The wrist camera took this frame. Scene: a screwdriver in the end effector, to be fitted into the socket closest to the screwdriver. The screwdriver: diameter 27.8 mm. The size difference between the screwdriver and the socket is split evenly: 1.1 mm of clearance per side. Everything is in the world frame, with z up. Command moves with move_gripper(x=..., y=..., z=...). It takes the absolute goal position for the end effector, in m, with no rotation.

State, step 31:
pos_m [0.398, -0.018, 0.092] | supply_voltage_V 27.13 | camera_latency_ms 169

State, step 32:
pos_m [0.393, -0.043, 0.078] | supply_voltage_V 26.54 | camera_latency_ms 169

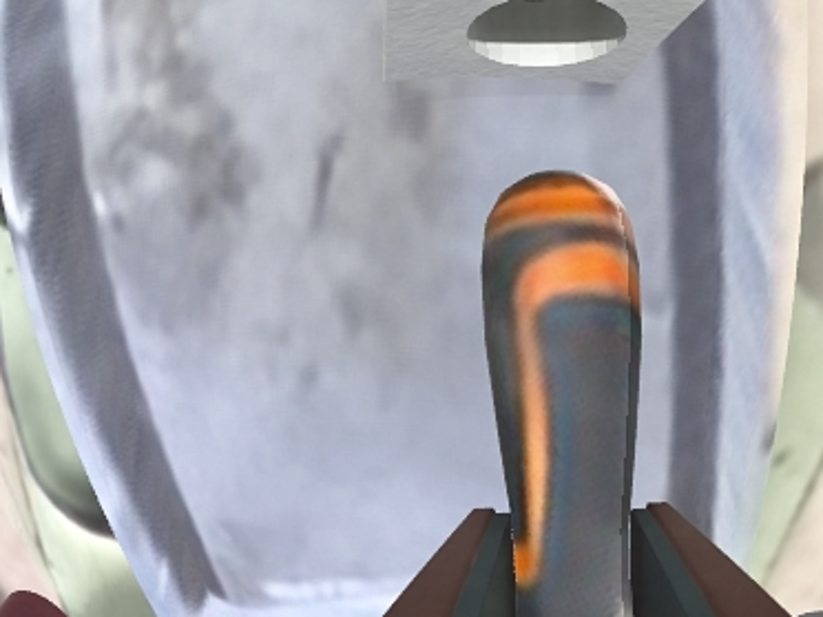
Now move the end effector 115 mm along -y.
move_gripper(x=0.393, y=-0.158, z=0.078)
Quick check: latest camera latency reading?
169 ms
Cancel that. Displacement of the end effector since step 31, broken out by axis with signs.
[-0.005, -0.025, -0.014]
